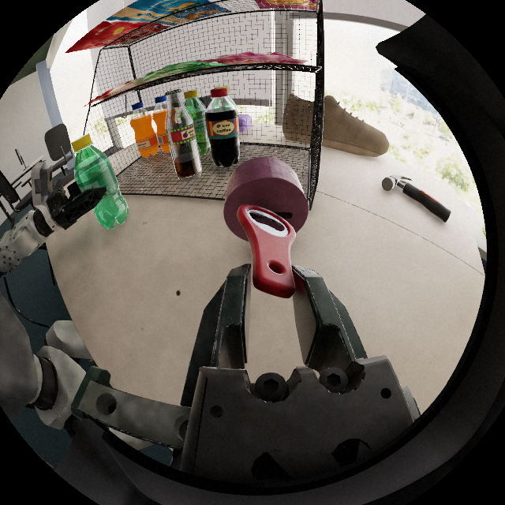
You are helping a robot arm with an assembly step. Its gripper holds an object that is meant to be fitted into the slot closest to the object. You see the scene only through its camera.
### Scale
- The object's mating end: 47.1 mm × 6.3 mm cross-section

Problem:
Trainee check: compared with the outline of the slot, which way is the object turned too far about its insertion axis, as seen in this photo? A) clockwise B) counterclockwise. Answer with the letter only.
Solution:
A
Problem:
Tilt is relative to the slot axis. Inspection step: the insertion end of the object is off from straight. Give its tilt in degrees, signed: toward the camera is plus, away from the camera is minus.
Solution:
-17°
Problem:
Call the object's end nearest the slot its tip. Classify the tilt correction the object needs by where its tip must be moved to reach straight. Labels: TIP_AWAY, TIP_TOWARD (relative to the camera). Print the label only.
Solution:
TIP_TOWARD
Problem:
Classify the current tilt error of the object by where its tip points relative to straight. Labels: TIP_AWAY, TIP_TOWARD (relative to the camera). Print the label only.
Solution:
TIP_AWAY
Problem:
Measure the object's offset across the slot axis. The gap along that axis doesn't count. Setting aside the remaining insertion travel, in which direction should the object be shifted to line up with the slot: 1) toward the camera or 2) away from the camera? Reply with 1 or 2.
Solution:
2
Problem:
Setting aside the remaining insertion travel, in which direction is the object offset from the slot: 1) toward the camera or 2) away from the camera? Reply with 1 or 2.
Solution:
1
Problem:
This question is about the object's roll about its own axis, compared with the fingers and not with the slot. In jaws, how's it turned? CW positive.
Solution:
+25°
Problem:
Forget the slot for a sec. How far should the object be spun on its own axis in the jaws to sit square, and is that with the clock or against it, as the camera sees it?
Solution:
25 degrees against the clock
